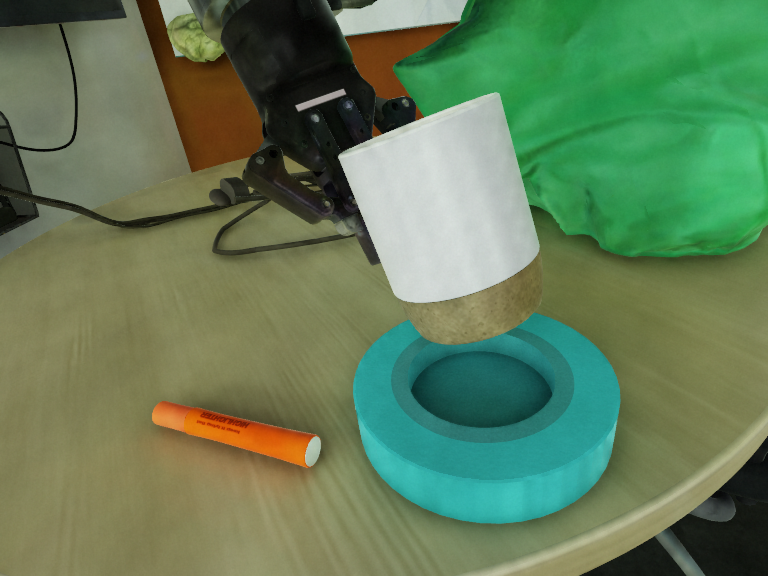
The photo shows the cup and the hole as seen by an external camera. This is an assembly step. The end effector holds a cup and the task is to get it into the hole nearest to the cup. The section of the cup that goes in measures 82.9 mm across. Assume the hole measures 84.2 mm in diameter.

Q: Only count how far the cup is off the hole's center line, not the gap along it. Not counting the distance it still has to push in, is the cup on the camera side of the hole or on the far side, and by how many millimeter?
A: On the far side, 23.1 mm.
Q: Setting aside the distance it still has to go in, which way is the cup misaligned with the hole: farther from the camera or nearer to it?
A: Farther
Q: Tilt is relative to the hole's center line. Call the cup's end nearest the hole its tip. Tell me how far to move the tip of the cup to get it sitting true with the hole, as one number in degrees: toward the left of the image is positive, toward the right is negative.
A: 16°
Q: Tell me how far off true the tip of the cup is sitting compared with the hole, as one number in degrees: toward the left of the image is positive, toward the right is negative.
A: -16°
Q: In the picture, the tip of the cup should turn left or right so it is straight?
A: left
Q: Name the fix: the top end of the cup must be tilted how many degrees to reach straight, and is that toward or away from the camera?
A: 8 degrees toward the camera
